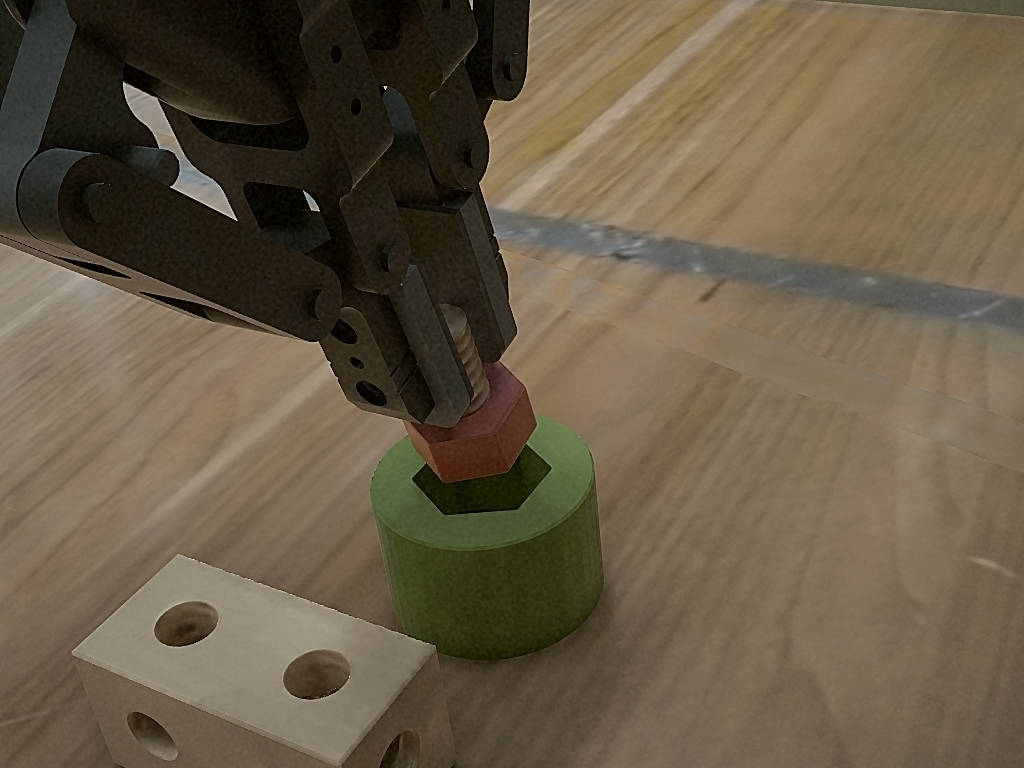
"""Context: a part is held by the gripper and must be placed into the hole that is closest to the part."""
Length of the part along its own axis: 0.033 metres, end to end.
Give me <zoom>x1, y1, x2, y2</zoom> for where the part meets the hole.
<zoom>350, 300, 650, 600</zoom>
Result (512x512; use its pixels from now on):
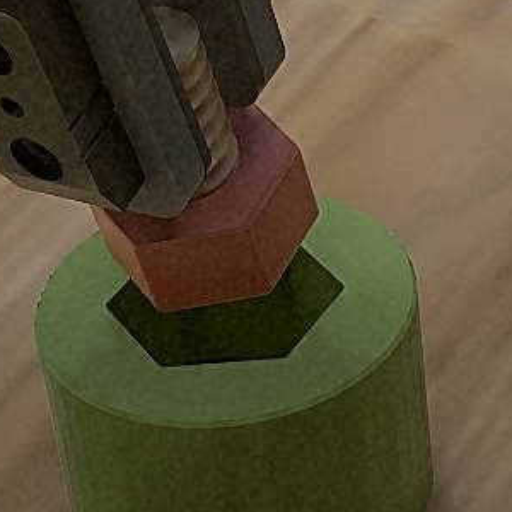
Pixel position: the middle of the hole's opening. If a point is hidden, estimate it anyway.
(224, 296)
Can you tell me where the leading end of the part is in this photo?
(214, 235)
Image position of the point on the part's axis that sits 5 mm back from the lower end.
(204, 207)
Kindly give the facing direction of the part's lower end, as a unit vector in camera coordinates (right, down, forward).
[0.22, 0.69, 0.69]
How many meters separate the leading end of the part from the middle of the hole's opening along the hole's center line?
0.0062 m
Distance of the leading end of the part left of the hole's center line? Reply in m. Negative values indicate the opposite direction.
0.0001
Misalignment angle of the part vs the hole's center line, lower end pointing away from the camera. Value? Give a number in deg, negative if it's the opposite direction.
10
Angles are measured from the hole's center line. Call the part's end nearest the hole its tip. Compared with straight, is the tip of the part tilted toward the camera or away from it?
The tip is tilted 10° away from the camera.
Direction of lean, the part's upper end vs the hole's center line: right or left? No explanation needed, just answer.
left
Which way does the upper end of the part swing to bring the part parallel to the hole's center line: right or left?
right
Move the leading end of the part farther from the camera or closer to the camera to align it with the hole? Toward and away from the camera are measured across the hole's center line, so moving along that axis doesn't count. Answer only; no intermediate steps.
closer
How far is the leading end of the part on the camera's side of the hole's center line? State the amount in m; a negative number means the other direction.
-0.0040
